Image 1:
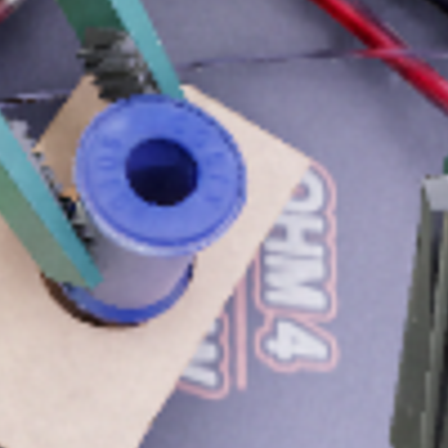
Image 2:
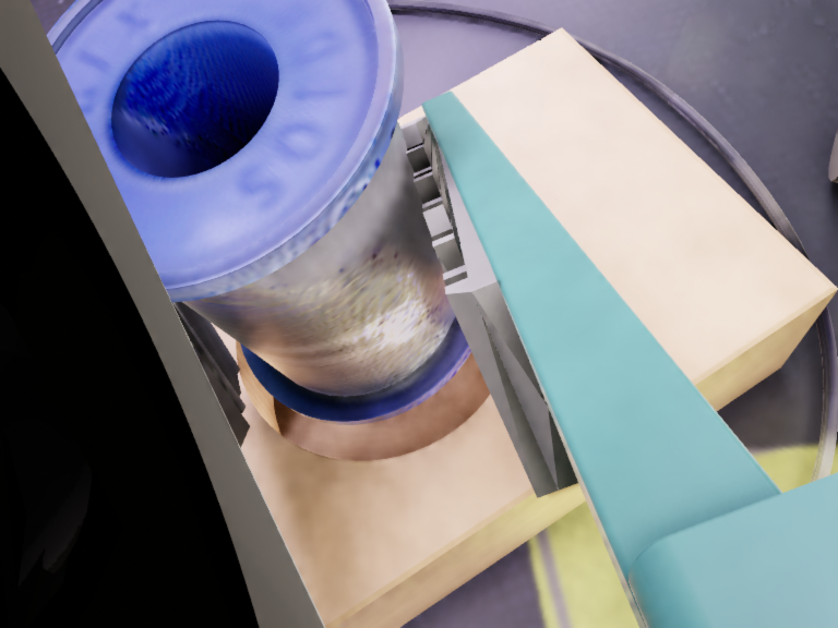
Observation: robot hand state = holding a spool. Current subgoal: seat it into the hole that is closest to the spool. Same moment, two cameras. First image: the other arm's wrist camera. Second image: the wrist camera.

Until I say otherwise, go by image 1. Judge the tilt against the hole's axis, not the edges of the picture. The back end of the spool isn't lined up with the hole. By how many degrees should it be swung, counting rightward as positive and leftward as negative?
-5°

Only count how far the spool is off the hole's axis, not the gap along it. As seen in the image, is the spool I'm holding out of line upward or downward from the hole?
downward

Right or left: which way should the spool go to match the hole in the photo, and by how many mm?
Left, 2 mm

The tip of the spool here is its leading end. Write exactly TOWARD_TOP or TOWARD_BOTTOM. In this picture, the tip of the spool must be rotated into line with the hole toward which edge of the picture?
TOWARD_TOP

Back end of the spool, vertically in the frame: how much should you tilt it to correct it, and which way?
9°, down
